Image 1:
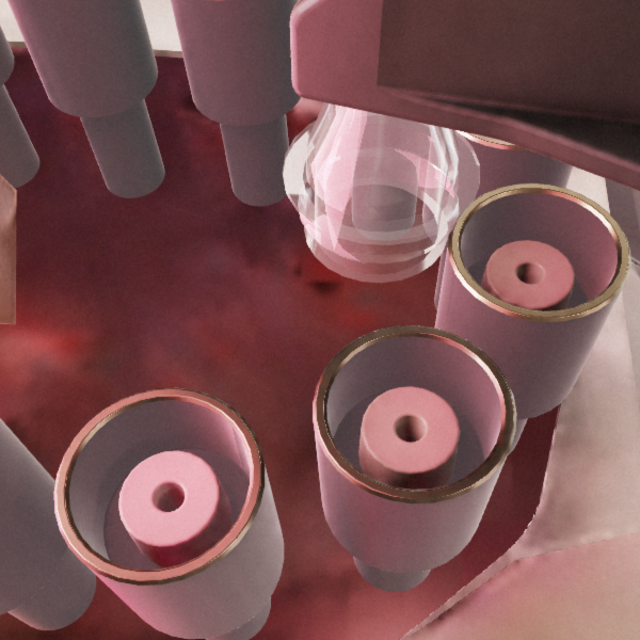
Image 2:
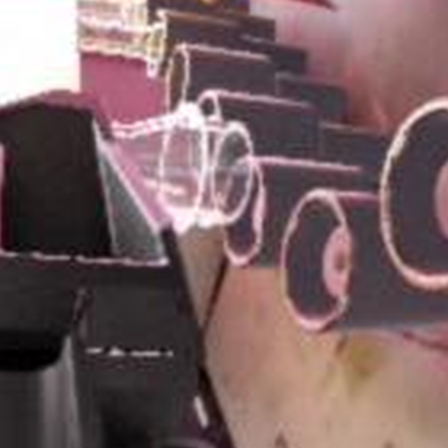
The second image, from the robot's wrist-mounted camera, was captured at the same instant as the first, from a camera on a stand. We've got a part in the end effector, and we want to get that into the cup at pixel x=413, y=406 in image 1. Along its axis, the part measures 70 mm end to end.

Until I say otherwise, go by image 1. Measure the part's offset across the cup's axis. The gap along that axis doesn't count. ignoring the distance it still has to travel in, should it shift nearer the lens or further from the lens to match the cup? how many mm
nearer the lens, 19.9 mm

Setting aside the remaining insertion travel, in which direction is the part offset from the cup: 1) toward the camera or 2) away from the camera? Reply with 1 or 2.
2

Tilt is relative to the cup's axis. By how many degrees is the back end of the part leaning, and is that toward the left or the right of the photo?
2°, toward the right.

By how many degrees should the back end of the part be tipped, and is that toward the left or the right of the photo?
2°, toward the left.

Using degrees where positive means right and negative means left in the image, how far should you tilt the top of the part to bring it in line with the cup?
-2°

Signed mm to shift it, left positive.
-9.4 mm

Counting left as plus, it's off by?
9.4 mm

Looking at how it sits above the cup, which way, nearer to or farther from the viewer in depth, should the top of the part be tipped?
Toward the viewer
